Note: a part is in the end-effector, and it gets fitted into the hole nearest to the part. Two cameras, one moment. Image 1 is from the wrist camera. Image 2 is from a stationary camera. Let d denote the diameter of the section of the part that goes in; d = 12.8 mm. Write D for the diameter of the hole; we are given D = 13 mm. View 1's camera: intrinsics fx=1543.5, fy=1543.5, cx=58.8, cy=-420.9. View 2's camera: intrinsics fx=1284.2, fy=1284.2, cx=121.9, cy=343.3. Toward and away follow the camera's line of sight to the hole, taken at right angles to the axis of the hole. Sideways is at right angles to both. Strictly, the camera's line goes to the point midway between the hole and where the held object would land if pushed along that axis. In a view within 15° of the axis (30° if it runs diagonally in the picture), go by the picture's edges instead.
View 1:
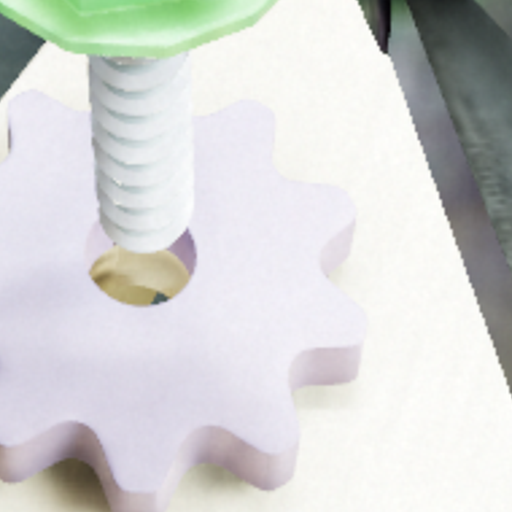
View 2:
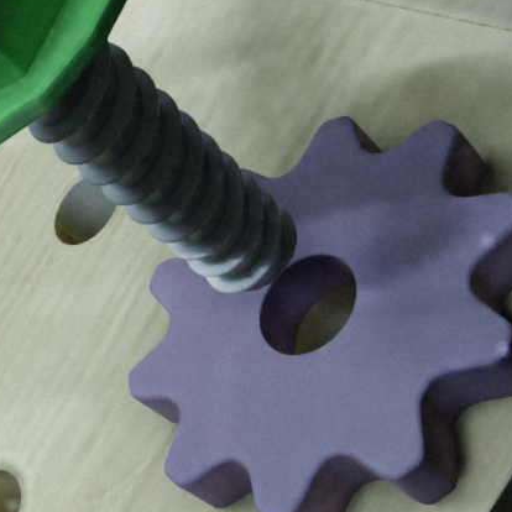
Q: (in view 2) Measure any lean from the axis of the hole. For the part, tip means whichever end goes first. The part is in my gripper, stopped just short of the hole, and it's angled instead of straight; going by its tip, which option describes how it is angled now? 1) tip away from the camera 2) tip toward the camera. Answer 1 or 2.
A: 1
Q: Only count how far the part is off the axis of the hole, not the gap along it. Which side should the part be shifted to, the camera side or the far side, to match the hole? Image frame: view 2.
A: The camera side, 1 mm.
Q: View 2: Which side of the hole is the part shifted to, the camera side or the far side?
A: The far side, 1 mm.
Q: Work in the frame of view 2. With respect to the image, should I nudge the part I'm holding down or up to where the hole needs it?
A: down
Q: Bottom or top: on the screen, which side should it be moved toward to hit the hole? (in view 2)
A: bottom
